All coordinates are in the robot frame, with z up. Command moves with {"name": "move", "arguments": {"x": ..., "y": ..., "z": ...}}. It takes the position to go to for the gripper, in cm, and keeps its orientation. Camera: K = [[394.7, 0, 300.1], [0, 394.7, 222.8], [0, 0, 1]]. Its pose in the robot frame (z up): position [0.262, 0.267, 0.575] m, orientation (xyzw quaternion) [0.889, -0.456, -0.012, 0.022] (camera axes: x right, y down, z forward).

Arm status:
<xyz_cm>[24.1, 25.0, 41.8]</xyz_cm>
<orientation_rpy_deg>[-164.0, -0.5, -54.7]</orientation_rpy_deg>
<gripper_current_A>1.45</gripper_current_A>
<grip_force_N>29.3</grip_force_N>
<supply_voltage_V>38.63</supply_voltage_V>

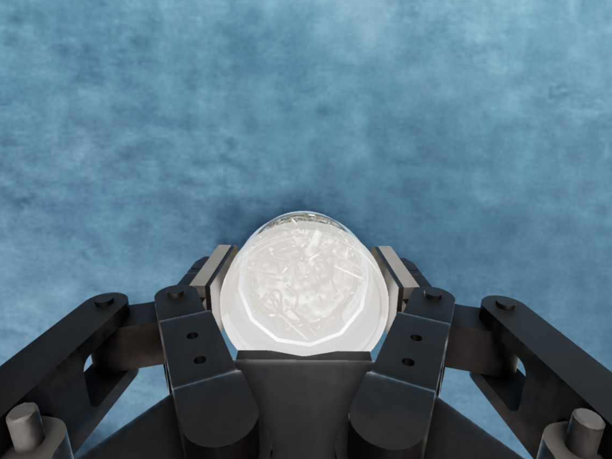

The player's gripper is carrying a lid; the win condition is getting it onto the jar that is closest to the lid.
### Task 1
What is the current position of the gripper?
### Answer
[24.1, 25.0, 41.8]
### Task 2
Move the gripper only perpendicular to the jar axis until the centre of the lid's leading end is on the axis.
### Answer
{"name": "move", "arguments": {"x": 24.3, "y": 25.2, "z": 41.8}}
